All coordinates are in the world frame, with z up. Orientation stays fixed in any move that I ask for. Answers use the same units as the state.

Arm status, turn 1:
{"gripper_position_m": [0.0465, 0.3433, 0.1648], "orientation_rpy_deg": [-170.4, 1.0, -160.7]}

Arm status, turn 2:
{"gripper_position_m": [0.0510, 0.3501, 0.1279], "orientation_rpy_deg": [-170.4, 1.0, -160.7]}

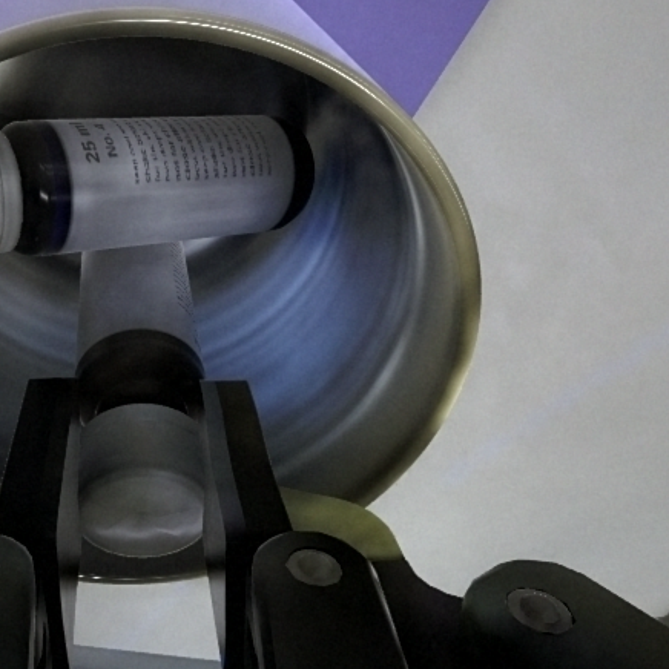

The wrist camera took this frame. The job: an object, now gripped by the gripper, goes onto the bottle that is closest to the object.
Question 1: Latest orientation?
[-170.4, 1.0, -160.7]

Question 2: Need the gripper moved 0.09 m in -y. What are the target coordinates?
[0.0510, 0.2601, 0.1279]
